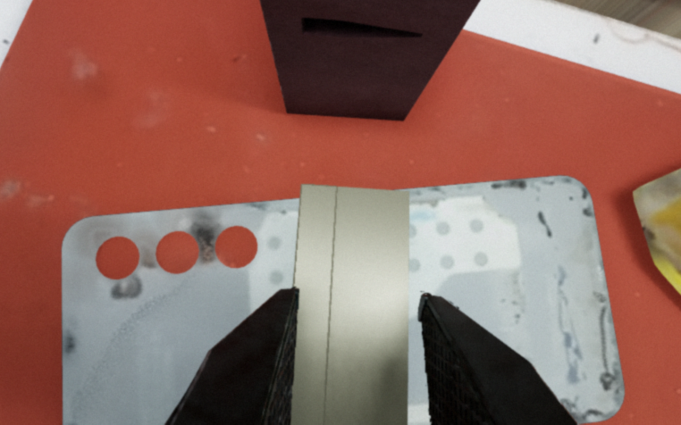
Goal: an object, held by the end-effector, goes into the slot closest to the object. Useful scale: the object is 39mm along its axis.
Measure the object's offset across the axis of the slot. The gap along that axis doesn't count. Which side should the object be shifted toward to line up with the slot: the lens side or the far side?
the far side
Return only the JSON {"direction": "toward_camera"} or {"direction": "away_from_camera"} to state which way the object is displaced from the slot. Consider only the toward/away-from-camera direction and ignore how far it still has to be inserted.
{"direction": "toward_camera"}
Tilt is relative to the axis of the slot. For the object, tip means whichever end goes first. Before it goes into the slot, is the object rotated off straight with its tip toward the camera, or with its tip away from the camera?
It's rotated with its tip away from the camera.
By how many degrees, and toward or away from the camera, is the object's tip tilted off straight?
7 degrees, away from the camera.
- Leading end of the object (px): (355, 187)
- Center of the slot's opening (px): (362, 30)
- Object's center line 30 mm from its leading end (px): (347, 367)
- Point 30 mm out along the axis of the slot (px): (355, 183)
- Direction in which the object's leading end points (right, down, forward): [0.05, -0.97, 0.23]
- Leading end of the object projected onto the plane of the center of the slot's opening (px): (362, 25)
